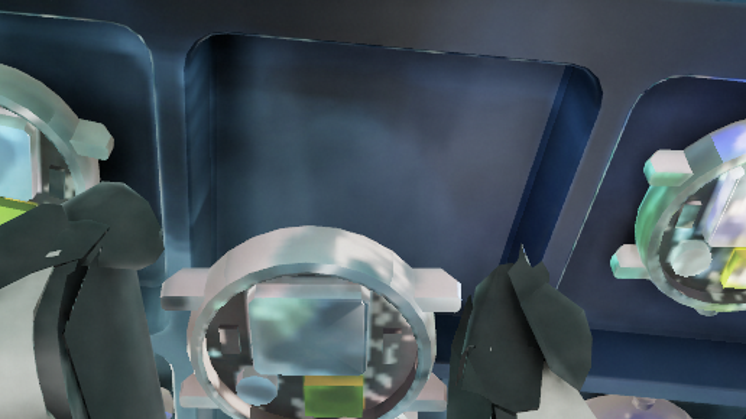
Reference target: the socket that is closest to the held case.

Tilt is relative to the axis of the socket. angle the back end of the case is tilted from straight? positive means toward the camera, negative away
+4°

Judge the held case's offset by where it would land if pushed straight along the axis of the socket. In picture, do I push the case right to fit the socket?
Yes
